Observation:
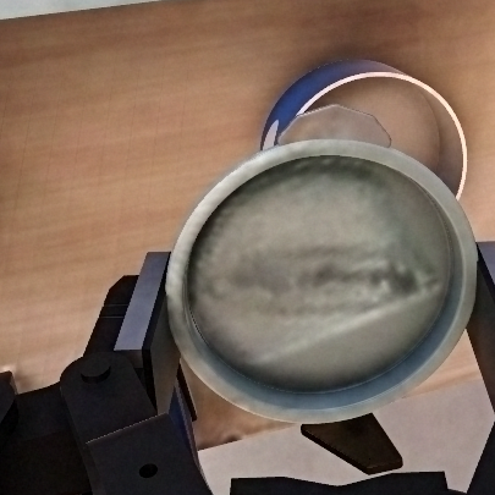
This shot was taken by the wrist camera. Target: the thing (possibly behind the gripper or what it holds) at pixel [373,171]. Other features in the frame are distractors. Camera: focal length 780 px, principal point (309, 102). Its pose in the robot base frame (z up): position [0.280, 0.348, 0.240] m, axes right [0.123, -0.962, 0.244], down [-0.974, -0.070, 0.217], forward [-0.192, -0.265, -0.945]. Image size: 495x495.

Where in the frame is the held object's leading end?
(320, 270)
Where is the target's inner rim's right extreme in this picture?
(464, 164)
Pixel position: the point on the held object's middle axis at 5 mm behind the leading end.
(323, 281)
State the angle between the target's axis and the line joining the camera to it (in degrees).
26°
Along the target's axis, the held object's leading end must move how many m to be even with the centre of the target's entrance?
0.0639 m
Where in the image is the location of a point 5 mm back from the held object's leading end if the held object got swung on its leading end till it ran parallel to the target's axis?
(326, 280)
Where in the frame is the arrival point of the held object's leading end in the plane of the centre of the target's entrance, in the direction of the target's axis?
(264, 179)
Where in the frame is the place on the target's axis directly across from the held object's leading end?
(463, 256)
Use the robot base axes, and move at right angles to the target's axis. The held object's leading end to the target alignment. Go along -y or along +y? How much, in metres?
-y, 0.0336 m
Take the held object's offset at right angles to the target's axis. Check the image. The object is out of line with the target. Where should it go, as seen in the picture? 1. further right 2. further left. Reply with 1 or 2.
1
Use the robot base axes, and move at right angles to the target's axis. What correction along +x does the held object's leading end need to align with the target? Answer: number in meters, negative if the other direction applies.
0.0039
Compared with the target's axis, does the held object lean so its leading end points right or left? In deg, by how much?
Right, 7°
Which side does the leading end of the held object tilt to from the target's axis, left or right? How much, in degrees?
Right, 7°
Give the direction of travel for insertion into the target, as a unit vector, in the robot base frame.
[0.00, 0.00, -1.00]
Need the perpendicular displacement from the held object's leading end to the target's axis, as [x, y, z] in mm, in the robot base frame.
[3.9, -33.6, 0.0]
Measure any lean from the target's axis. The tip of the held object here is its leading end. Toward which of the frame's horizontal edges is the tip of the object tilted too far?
Toward the top edge
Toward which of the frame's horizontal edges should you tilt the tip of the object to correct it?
Toward the bottom edge
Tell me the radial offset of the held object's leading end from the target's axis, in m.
0.0338 m
